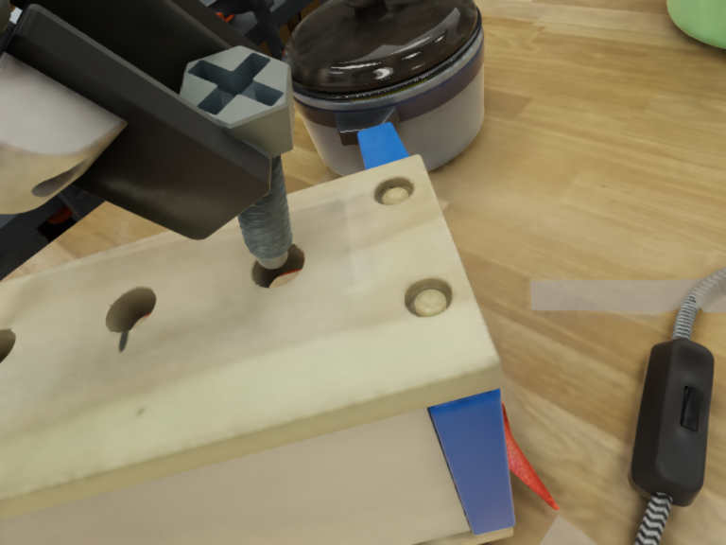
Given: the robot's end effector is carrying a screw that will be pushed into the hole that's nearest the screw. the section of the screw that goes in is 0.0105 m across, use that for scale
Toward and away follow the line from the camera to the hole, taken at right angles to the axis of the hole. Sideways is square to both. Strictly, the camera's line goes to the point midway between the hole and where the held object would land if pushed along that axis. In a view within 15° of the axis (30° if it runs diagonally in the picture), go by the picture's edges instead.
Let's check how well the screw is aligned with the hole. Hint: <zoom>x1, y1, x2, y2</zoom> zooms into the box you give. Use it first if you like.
<zoom>190, 180, 330, 320</zoom>
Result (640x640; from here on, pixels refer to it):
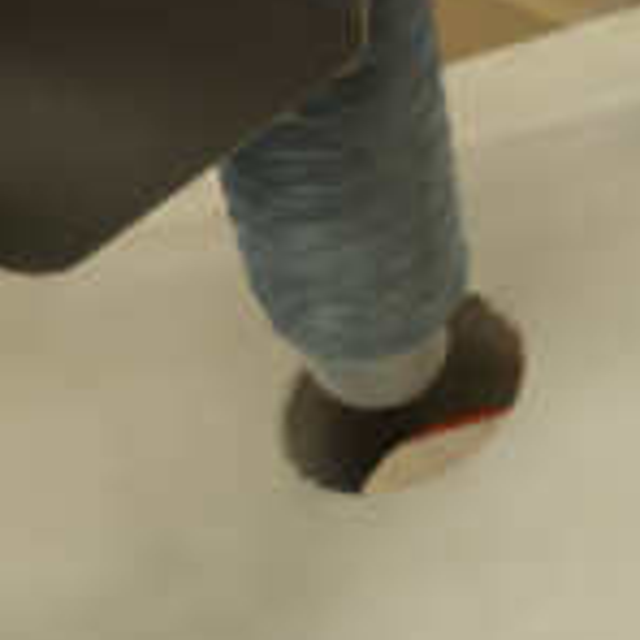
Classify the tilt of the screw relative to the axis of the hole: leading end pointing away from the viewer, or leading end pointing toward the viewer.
away
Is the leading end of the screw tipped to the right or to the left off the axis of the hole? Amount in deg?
left, 10°
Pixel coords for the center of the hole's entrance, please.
[400, 389]
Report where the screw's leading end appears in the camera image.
[378, 353]
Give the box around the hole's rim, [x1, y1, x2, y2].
[281, 294, 520, 490]
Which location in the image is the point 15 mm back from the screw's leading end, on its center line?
[342, 184]
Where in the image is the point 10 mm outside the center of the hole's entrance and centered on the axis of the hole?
[329, 265]
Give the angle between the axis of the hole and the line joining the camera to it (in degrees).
47°
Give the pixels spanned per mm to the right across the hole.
18.4
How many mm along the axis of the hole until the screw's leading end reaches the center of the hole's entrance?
3.6 mm
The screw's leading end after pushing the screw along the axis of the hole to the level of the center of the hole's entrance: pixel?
[402, 396]
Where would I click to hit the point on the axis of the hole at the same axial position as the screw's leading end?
[376, 346]
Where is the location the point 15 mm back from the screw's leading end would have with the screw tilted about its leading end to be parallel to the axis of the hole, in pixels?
[263, 153]
